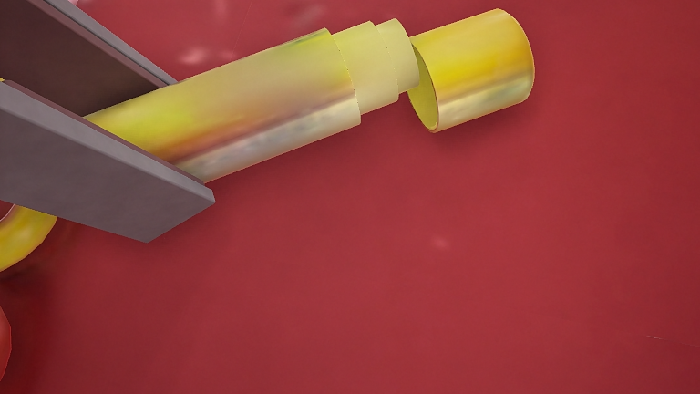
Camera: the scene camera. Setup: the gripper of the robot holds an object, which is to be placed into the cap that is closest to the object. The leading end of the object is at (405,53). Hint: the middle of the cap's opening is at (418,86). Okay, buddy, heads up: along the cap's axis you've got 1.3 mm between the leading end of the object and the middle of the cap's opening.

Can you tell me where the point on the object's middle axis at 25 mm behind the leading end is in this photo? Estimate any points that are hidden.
(308,89)

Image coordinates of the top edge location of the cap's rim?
(405,44)

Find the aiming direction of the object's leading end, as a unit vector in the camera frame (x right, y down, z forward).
[0.93, -0.36, 0.08]

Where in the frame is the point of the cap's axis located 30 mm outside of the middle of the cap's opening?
(304,125)

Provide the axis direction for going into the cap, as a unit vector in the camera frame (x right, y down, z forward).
[0.93, -0.34, 0.14]

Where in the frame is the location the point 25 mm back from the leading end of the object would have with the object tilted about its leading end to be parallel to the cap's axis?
(308,85)

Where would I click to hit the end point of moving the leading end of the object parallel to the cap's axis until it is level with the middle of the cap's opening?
(410,51)

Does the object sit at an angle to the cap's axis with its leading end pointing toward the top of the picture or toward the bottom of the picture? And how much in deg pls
2° up

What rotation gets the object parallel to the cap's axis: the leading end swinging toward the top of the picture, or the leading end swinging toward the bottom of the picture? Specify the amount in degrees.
2° down

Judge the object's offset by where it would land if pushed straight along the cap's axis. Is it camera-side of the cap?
Yes.

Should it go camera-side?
No.

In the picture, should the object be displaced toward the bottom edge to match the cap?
Yes

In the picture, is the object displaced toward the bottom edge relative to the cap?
No

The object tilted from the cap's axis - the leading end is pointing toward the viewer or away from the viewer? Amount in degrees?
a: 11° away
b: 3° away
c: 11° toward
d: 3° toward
d

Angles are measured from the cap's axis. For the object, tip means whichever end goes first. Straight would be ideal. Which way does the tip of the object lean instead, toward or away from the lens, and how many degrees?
Toward the lens, 3°
